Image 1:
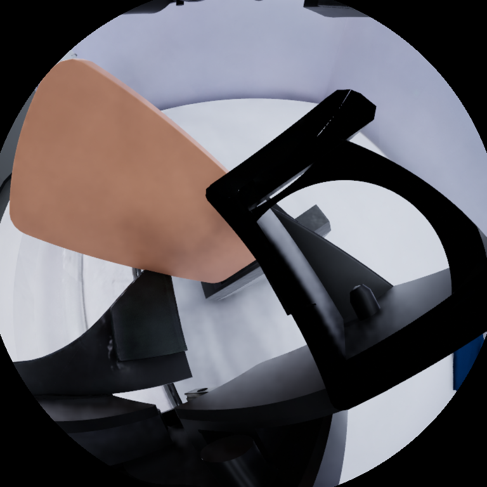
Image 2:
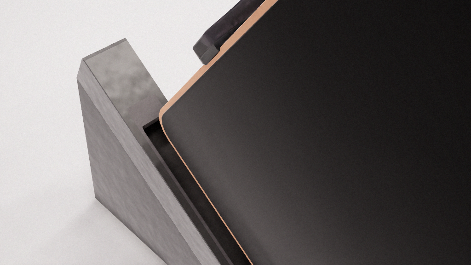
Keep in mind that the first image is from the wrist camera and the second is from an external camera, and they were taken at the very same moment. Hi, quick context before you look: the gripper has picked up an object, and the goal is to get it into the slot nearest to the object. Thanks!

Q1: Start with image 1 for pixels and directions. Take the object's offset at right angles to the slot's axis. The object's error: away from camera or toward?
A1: Toward the camera.
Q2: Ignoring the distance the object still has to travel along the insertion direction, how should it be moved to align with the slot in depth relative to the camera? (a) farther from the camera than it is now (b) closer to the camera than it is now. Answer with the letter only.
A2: a
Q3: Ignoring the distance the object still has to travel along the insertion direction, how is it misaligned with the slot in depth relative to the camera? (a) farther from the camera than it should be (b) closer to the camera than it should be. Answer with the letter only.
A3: b
